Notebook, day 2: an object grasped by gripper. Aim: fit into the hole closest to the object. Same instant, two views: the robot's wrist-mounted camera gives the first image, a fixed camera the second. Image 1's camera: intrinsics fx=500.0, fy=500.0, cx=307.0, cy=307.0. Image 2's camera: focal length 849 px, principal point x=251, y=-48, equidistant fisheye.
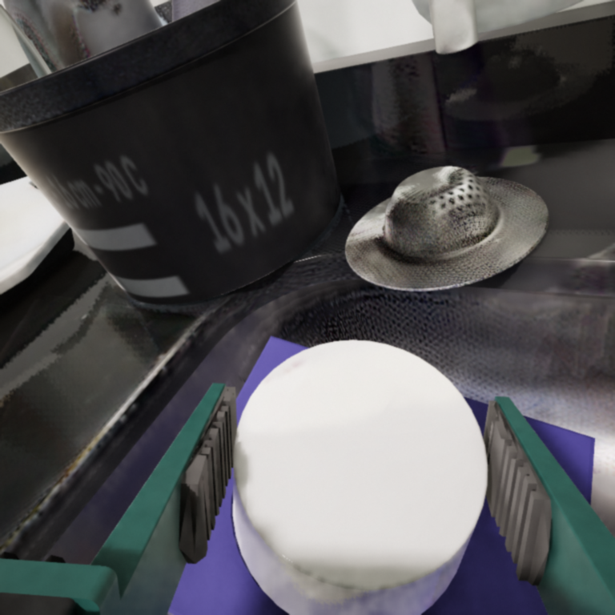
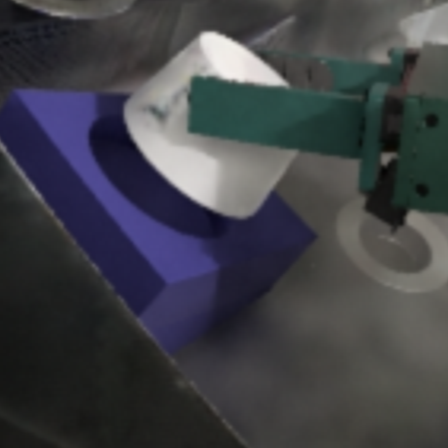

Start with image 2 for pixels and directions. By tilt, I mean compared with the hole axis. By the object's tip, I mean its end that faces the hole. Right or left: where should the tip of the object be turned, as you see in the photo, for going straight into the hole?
right
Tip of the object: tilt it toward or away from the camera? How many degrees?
Away, 2°
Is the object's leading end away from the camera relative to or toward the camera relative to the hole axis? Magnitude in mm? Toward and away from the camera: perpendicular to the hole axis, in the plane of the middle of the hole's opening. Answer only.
Away, 3 mm
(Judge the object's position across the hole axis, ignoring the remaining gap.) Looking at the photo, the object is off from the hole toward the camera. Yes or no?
No
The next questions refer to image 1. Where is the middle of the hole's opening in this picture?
x=340, y=497
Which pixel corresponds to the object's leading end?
x=349, y=496
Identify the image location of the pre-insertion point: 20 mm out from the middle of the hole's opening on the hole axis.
x=340, y=478
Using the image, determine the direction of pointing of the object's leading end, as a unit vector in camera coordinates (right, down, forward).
[0.01, 0.58, 0.81]
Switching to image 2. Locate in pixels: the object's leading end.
x=191, y=155
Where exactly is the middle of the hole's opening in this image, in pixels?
x=163, y=174
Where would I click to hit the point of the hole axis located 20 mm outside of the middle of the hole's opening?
x=186, y=145
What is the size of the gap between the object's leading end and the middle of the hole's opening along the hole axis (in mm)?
16 mm
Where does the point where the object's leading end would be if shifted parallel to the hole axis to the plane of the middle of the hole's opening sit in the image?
x=173, y=179
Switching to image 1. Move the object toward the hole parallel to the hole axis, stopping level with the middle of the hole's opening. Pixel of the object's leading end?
x=348, y=510
